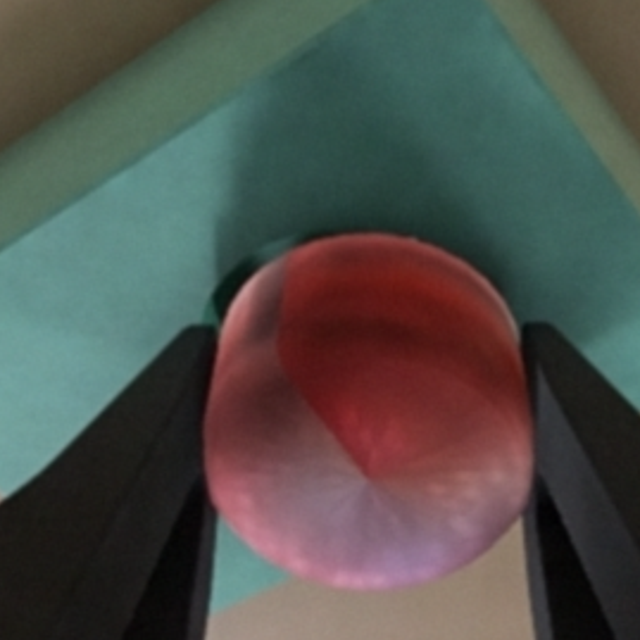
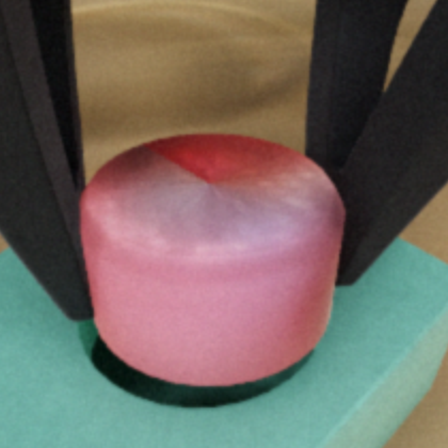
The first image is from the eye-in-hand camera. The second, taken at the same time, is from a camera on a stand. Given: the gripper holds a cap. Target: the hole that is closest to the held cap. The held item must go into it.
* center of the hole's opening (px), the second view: (199,305)
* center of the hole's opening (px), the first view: (354,355)
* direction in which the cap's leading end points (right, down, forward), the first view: [0.00, -0.47, 0.88]
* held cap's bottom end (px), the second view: (211,295)
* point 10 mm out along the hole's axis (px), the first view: (352,423)
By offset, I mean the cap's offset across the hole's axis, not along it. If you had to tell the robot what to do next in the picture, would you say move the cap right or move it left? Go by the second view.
I'd say move it left.
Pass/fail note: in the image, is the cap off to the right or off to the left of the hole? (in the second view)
Off to the right
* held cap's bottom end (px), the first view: (370,362)
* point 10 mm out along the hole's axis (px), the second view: (197,247)
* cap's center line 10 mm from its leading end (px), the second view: (210,233)
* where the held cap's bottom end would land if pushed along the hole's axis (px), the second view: (211,302)
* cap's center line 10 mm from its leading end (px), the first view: (370,427)
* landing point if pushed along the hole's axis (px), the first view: (370,354)
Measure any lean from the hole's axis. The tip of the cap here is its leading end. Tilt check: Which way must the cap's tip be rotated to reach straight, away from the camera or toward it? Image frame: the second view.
The tip must be rotated 4° away from the camera.
